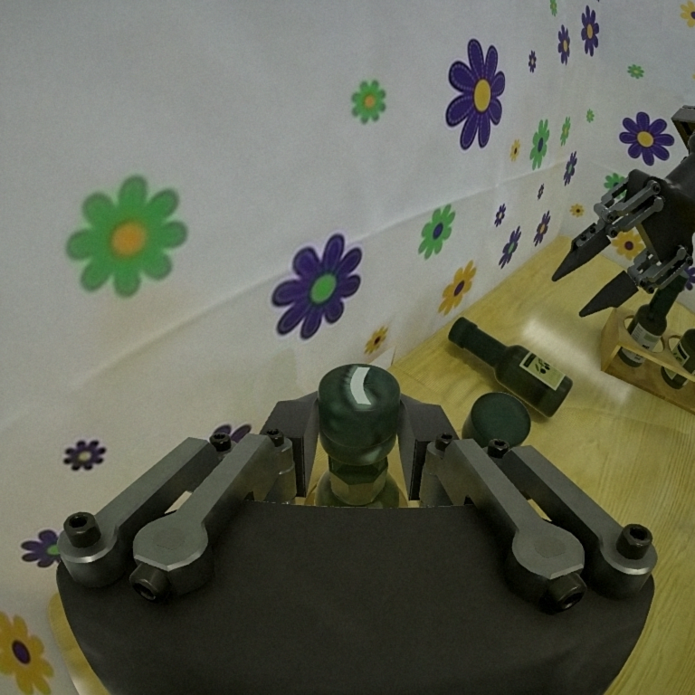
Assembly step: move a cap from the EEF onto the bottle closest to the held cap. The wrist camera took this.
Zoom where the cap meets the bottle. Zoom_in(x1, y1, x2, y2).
zoom_in(280, 350, 440, 510)
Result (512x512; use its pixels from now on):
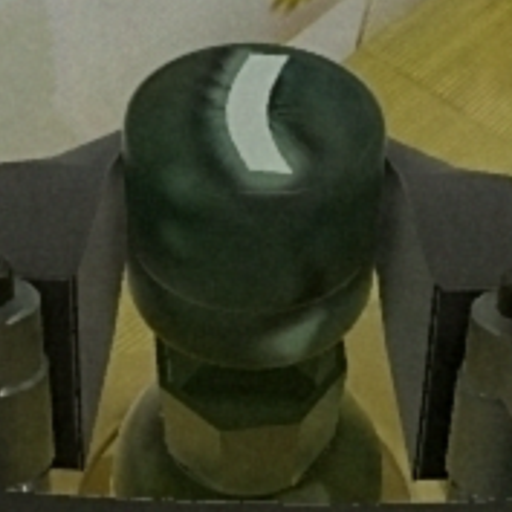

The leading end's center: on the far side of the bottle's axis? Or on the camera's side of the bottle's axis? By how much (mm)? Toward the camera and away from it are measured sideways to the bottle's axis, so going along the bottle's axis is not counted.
6.3 mm to the far side

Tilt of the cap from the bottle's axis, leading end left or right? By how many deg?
1 degree left

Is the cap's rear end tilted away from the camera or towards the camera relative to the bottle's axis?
Away

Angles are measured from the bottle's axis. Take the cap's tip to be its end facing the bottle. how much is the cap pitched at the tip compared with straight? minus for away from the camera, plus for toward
+15°

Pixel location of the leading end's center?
[249, 283]

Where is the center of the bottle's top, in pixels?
[248, 341]

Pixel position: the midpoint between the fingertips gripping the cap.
[252, 150]

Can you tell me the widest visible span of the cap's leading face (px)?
238

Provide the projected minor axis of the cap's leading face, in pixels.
169

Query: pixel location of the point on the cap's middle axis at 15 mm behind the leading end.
[252, 198]

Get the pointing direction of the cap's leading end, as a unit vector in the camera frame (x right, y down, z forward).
[-0.01, 0.86, 0.51]

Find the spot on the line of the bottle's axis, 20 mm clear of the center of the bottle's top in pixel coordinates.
[249, 266]

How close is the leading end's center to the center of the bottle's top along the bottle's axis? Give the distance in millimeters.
4.4 mm

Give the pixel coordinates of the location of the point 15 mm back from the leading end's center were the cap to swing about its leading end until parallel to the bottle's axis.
[249, 222]

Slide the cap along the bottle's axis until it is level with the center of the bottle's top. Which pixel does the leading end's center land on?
[249, 299]

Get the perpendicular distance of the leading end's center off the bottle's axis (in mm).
6.3
